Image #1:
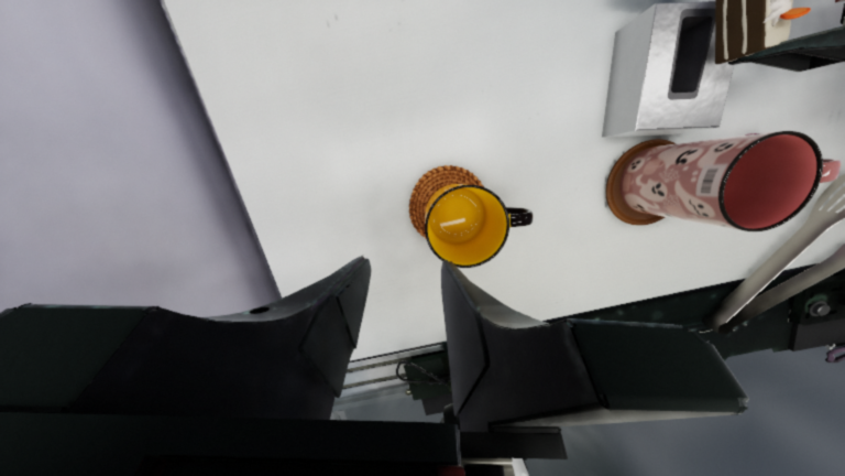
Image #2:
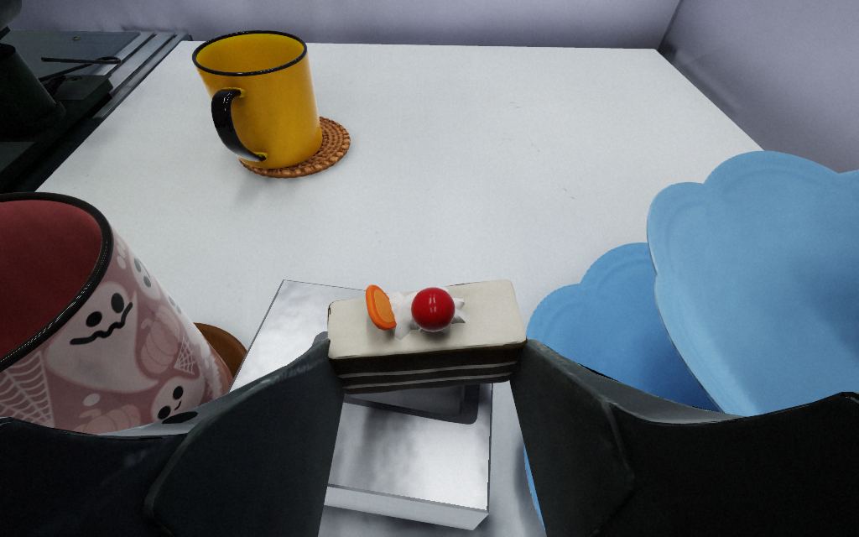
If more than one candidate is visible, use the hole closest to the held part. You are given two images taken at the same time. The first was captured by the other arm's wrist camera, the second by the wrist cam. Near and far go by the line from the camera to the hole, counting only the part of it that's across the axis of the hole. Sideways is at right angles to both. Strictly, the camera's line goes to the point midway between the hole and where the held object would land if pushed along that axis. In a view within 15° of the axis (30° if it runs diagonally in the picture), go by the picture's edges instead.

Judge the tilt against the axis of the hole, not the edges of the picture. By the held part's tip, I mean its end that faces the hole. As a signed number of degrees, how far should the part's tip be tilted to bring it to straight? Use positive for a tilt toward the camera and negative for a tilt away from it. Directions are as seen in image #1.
-4°
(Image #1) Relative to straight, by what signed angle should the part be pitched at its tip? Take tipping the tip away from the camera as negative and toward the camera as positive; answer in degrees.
-4°
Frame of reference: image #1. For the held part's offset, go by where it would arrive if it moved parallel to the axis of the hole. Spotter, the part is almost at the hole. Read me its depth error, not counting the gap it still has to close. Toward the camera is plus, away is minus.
-8.6 mm
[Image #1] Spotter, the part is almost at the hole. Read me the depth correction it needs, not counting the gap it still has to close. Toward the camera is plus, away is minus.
+8.6 mm
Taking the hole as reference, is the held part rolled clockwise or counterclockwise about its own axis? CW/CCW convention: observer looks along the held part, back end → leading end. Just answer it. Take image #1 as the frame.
Counterclockwise
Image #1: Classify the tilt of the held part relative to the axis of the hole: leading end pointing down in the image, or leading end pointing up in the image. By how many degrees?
Up, 2°
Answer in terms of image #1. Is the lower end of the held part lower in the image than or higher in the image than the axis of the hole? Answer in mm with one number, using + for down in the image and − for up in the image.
-13.2
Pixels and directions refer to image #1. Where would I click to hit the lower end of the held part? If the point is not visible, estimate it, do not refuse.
(725, 24)
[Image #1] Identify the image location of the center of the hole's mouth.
(690, 55)
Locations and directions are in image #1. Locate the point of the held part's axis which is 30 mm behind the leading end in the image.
(772, 3)
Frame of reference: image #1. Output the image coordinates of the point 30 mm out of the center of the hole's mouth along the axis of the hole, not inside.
(724, 40)
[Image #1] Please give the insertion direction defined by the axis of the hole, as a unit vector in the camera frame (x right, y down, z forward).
[-0.02, -0.25, 0.97]
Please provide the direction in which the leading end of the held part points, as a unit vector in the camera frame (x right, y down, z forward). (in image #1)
[-0.09, -0.25, 0.96]
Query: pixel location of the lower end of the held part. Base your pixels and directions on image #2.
(424, 359)
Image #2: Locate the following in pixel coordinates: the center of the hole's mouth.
(391, 373)
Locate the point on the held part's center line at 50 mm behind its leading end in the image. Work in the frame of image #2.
(424, 294)
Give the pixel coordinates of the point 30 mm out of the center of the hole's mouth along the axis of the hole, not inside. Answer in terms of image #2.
(388, 340)
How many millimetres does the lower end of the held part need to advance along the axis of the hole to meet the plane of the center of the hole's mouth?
24.7 mm
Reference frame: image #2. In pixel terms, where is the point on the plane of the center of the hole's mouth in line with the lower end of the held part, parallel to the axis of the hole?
(423, 384)
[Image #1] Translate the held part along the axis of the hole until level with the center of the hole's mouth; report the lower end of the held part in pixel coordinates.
(697, 38)
